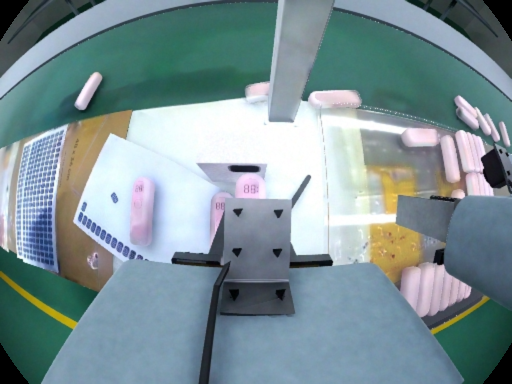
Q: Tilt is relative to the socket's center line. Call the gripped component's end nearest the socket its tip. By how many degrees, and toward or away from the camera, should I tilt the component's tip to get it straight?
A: 8 degrees, toward the camera.

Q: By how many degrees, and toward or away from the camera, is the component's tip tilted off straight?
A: 8 degrees, away from the camera.

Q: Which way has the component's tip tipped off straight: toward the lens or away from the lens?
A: Away from the lens, by 8°.

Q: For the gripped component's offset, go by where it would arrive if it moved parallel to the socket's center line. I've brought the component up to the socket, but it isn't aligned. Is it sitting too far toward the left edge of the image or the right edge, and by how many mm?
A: The right edge, 6.9 mm

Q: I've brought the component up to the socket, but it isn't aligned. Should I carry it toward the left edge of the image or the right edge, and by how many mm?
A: The left edge, 6.9 mm

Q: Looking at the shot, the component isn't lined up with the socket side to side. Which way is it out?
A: Right
